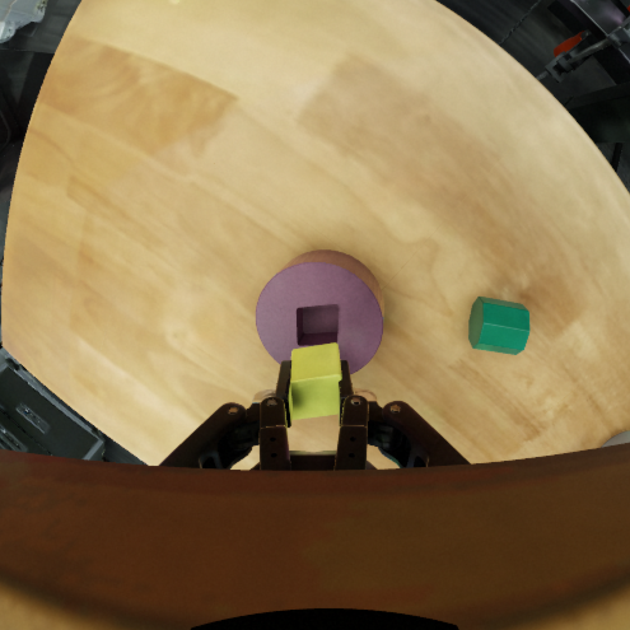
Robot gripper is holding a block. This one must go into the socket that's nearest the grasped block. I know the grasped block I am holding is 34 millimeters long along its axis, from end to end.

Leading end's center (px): x=315, y=364
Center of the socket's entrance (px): x=317, y=325
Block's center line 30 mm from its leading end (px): x=314, y=393
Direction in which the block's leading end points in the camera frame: [0.01, -0.60, 0.80]
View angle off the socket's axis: 27°
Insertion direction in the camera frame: [0.19, -0.56, 0.81]
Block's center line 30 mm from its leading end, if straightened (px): x=305, y=392
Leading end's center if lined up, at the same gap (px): x=307, y=349
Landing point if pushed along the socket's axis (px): x=323, y=339
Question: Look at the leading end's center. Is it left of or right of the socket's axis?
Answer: Right
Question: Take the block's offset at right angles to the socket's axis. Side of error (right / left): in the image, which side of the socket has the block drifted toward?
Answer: Right
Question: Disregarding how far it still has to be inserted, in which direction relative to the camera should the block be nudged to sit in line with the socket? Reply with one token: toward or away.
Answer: toward
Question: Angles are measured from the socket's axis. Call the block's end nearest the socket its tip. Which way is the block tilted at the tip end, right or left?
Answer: Left
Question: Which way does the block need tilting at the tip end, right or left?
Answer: Right
